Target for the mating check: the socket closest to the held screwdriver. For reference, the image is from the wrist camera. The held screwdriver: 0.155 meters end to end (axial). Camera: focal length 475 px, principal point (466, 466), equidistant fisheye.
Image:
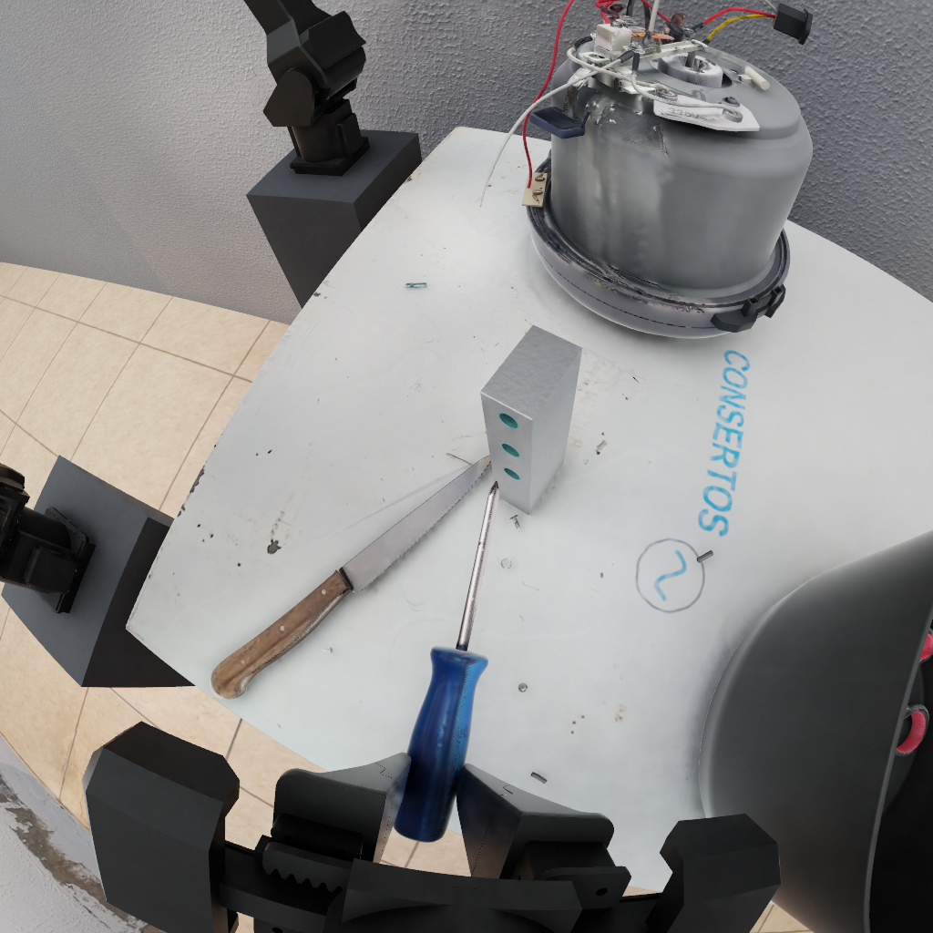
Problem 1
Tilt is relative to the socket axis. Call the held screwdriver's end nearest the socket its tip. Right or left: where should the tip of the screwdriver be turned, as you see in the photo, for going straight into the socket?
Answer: right
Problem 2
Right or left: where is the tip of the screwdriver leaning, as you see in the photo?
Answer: left
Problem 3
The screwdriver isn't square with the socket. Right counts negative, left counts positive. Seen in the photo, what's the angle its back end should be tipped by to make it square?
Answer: 22.9°
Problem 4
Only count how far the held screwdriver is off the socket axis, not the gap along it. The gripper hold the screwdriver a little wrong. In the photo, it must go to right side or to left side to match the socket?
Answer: Left side
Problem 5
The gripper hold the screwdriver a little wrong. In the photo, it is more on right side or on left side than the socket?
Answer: Right side
